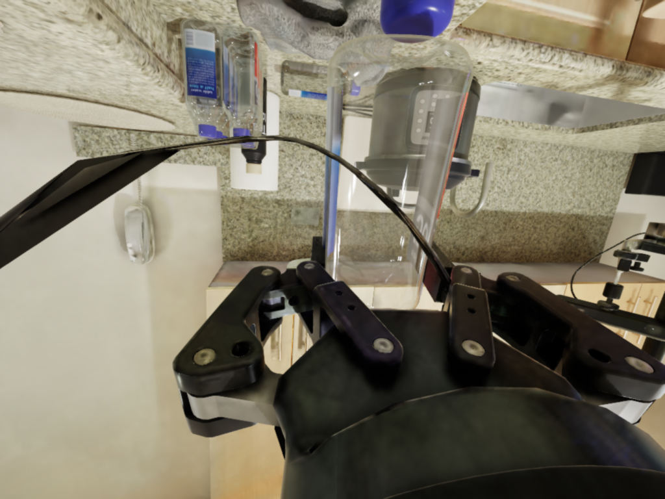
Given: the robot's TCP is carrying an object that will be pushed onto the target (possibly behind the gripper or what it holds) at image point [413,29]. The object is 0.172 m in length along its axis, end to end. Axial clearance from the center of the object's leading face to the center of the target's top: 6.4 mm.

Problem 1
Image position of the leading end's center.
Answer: (398, 47)
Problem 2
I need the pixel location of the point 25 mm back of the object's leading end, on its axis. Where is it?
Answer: (390, 109)
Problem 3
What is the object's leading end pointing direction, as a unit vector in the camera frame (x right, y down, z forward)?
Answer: [0.05, -0.89, -0.45]
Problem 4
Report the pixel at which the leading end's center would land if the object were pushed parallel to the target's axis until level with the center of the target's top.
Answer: (400, 31)
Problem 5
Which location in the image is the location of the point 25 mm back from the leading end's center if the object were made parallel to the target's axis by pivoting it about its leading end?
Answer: (392, 108)
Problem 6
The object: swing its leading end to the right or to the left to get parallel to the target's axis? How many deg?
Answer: 1° left
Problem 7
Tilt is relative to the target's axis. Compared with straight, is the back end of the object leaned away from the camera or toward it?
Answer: Away from the camera
